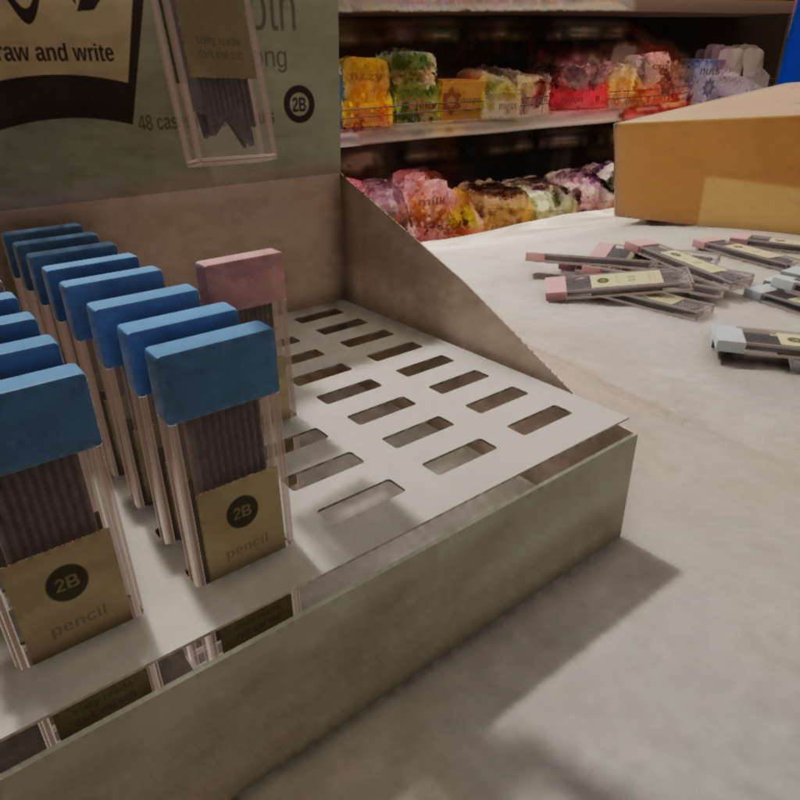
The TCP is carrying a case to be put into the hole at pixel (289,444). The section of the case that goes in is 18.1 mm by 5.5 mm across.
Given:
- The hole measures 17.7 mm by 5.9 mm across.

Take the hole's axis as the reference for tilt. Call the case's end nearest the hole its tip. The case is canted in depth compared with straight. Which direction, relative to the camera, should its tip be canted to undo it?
Away from the camera

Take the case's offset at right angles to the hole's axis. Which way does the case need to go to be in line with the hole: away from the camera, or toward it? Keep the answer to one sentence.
It needs to go toward the camera.

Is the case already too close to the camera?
No

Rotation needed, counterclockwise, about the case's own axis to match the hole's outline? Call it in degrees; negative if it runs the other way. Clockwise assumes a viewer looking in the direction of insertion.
-9

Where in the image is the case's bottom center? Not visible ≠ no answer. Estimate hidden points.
(234, 163)

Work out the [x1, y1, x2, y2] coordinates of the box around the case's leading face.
[184, 158, 280, 168]

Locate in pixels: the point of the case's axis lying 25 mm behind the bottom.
(204, 16)

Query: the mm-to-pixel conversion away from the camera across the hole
2.2

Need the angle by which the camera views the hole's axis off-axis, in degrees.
60 degrees

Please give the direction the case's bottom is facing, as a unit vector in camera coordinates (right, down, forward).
[0.14, 0.95, 0.30]

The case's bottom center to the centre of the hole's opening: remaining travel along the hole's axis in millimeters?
59 mm

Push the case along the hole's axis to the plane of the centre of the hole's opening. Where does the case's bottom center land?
(265, 434)
